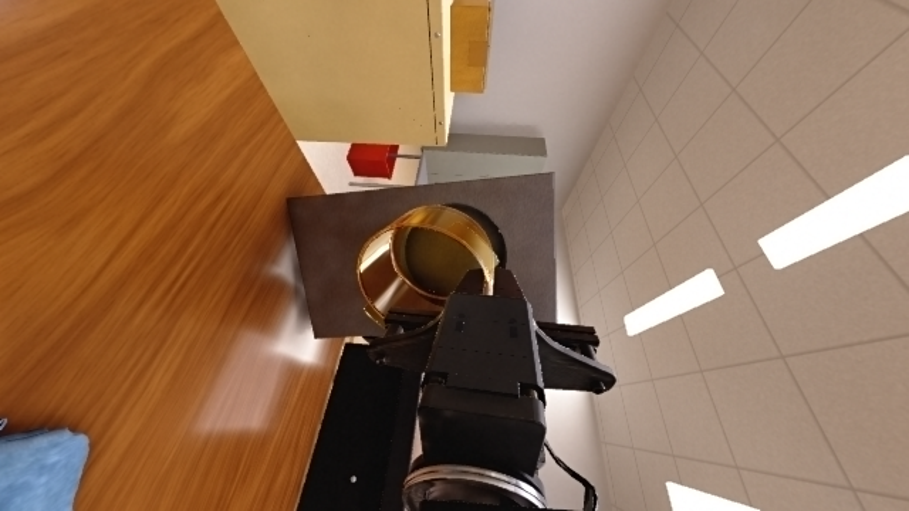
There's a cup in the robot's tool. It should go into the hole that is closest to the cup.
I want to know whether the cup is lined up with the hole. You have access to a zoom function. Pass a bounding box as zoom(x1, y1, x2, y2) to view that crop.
zoom(310, 140, 550, 380)
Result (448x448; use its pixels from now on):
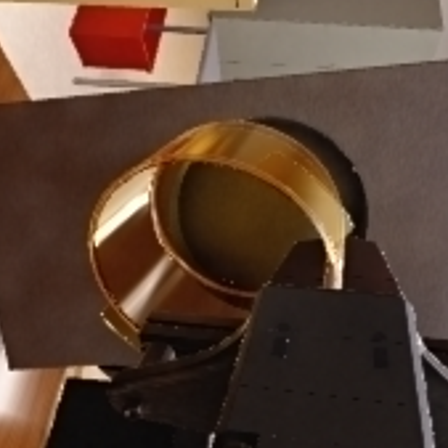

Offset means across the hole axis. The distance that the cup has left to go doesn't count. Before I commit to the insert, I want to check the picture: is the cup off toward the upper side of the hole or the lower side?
It's off toward the upper side in the picture.

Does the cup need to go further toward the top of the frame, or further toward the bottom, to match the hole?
Further toward the bottom

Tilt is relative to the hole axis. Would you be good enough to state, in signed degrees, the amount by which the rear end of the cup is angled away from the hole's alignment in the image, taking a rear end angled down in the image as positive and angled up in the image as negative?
+18.5°

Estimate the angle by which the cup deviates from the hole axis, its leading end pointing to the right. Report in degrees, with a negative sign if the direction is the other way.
+9.8

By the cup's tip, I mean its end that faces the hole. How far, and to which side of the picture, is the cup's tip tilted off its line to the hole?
9.8° to the right
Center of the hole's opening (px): (267, 218)
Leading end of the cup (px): (243, 216)
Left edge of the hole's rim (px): (169, 217)
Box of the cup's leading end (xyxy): [150, 120, 343, 295]
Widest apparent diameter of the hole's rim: 199 px
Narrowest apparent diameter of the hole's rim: 194 px
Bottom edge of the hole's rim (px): (267, 312)
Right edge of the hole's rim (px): (367, 219)
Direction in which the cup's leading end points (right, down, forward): [0.22, -0.49, 0.85]
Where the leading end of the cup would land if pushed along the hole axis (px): (248, 206)
